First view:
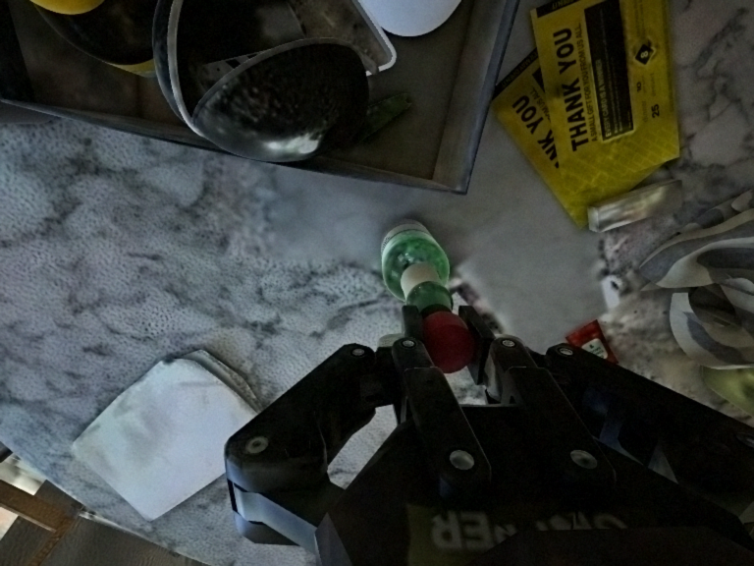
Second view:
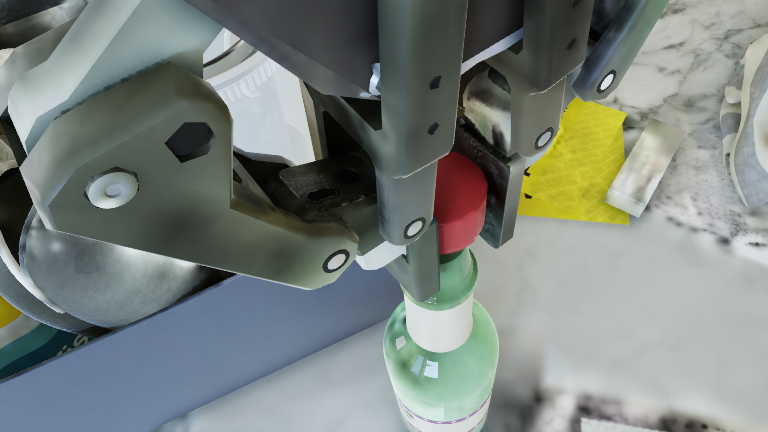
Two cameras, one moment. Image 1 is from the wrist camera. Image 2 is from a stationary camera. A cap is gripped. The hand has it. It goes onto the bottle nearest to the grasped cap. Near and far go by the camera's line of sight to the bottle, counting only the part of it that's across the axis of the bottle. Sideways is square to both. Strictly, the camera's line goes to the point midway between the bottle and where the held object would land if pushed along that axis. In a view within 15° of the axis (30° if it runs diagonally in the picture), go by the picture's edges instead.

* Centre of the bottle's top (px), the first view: [435, 320]
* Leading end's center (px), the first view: [441, 334]
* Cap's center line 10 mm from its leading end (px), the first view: [445, 344]
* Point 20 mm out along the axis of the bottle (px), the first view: [443, 340]
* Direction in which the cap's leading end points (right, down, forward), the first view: [0.00, -0.32, 0.95]
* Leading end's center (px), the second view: [441, 217]
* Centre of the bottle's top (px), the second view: [436, 238]
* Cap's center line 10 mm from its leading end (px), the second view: [440, 196]
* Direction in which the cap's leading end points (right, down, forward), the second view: [0.12, 0.57, 0.82]
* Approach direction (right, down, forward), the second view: [0.11, 0.56, 0.82]
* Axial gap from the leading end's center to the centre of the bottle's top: 11 mm
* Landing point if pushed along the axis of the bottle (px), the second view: [442, 239]
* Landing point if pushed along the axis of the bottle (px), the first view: [437, 323]

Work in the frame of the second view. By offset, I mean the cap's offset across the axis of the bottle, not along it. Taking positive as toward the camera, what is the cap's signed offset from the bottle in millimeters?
+1 mm

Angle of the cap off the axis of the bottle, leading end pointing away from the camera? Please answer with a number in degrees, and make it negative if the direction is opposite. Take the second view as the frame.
0

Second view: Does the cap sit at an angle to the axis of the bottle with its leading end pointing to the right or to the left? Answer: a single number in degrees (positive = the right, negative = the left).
1

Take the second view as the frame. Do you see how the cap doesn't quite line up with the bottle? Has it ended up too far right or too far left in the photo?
It's ended up too far right.

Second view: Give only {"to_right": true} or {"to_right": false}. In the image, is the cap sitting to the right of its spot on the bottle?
{"to_right": true}
